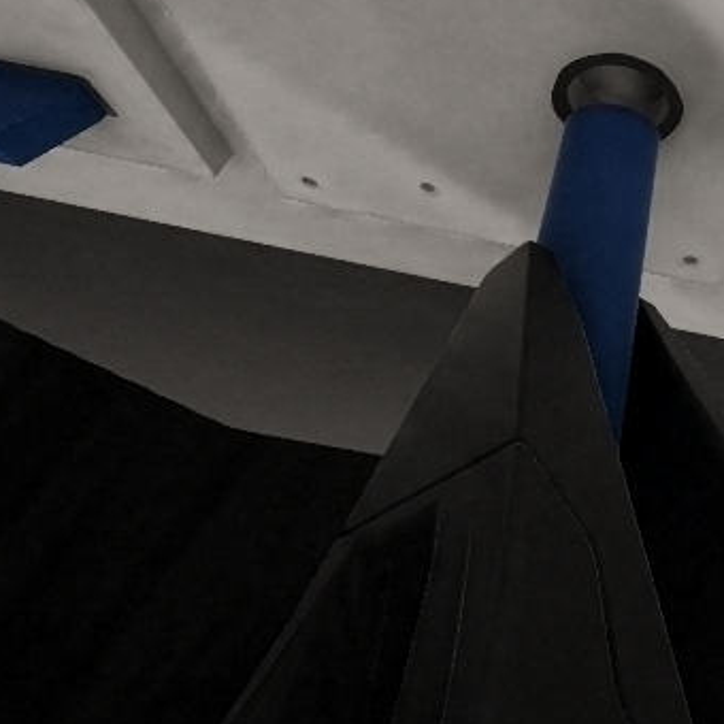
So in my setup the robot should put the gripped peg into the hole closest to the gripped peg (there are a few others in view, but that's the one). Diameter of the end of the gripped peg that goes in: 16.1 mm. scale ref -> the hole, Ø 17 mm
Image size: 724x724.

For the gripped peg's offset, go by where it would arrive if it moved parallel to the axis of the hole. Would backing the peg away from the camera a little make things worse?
Yes

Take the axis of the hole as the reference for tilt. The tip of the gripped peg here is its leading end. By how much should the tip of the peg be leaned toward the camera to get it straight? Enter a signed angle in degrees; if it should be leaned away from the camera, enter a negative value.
-6°

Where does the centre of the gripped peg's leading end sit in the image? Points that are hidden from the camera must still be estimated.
(612, 131)

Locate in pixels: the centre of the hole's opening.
(616, 105)

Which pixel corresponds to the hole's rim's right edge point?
(667, 116)

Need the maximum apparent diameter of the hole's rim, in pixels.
103 px

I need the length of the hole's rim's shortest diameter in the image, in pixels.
73 px

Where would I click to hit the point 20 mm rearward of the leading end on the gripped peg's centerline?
(592, 239)

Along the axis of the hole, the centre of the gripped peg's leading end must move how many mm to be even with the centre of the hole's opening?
4.0 mm

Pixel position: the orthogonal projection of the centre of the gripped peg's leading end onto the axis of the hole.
(613, 122)

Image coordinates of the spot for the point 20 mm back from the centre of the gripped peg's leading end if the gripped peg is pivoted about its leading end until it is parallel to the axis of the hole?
(590, 232)

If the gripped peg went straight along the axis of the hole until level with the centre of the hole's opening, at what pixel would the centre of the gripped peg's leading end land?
(616, 114)

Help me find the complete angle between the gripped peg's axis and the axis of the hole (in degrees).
6 degrees
